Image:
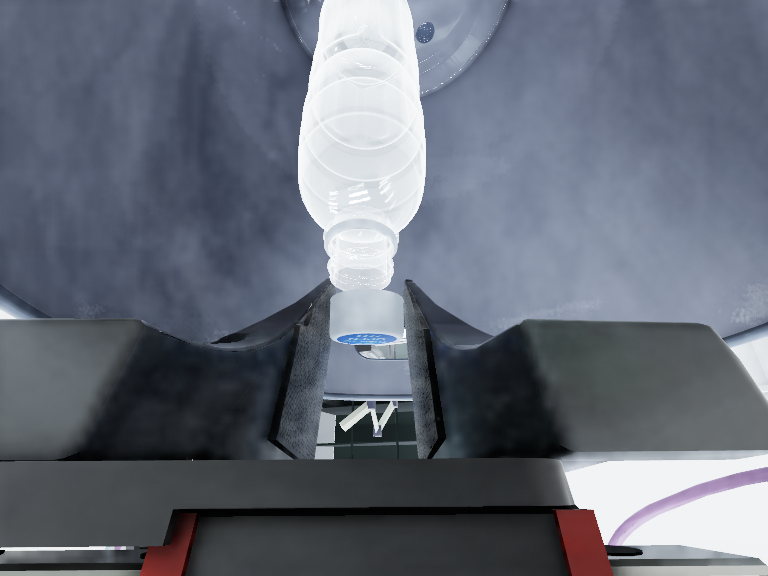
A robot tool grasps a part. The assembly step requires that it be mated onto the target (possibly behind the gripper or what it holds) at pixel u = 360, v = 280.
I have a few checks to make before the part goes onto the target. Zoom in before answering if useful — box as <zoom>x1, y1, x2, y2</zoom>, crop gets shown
<zoom>290, 230, 420, 360</zoom>
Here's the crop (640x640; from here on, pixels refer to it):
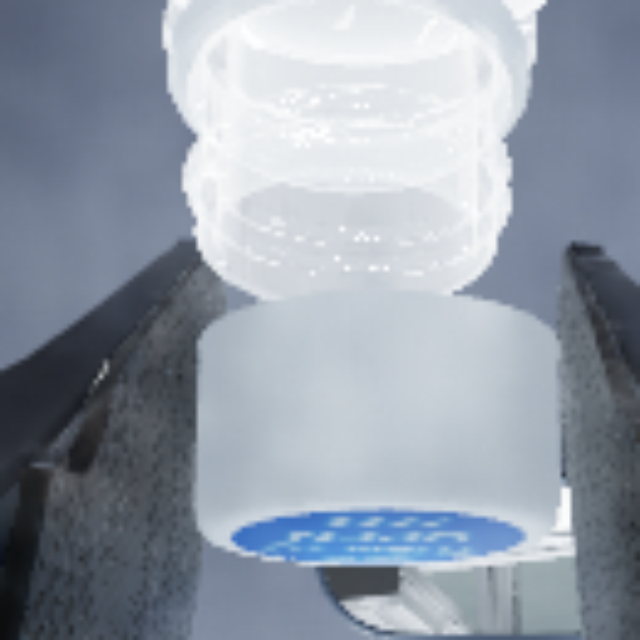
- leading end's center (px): (379, 349)
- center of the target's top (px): (346, 247)
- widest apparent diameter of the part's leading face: 360 px
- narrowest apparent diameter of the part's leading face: 110 px
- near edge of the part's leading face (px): (382, 288)
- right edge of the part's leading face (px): (558, 350)
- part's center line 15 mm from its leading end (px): (379, 521)
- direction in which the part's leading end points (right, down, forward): [-0.02, -0.94, 0.34]
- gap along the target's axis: 4.9 mm
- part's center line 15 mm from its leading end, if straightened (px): (378, 514)
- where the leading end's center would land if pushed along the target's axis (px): (379, 299)
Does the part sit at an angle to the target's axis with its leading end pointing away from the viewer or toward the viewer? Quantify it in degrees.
toward, 8°
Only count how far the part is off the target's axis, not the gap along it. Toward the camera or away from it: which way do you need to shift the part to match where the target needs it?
Toward
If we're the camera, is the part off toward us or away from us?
away from us
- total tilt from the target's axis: 8°
